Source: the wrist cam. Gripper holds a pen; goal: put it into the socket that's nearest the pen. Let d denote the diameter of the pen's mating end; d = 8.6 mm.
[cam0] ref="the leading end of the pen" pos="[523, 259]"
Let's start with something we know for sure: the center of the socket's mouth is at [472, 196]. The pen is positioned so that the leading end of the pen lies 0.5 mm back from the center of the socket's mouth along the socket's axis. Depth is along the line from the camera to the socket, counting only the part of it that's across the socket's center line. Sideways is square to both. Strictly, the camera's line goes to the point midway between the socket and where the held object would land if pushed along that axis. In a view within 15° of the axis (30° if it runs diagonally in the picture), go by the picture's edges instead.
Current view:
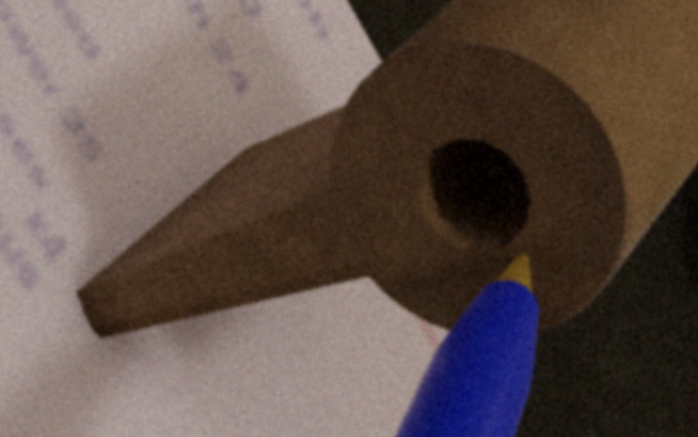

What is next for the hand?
Swing the pen's rear end 8 degrees left and 7 degrees away from the camera, pivoting on its leading end. Move the pen 7.4 mm left and 1.1 mm towards the camera. Then slide it straight in.
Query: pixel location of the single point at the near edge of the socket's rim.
[508, 154]
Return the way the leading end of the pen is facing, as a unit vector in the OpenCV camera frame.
[0.31, -0.55, 0.77]
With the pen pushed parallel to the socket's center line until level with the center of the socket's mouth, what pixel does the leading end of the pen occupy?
[525, 256]
